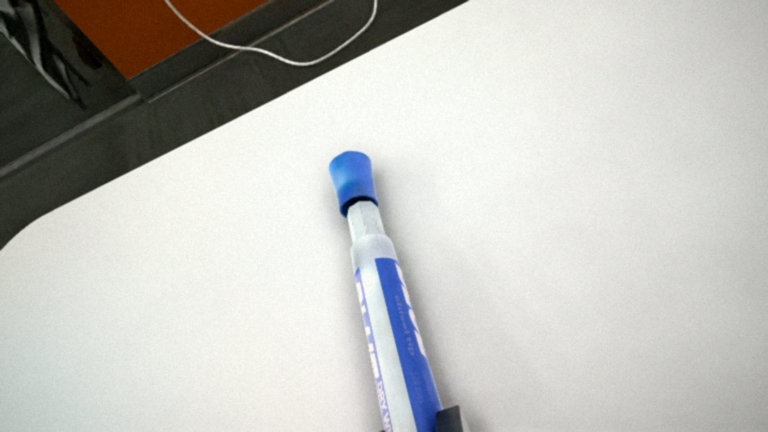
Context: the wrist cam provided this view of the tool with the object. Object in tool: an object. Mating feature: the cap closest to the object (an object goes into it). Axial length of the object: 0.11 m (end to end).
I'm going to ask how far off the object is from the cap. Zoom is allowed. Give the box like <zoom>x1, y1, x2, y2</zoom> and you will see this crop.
<zoom>280, 150, 440, 310</zoom>
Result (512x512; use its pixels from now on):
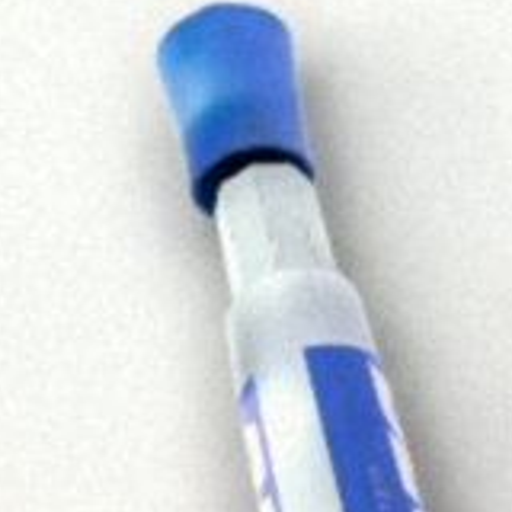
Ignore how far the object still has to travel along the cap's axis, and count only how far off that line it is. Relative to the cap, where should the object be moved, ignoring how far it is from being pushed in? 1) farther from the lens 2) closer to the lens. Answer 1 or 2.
2
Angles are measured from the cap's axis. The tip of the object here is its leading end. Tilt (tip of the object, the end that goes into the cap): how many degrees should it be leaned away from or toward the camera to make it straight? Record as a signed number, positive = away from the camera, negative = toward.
-4°
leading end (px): (264, 198)
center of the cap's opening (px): (252, 185)
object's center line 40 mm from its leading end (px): (328, 459)
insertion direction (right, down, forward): [-0.20, -0.77, 0.60]
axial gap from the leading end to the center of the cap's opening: 1 mm
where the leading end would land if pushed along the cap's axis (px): (262, 191)
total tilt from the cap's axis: 5°
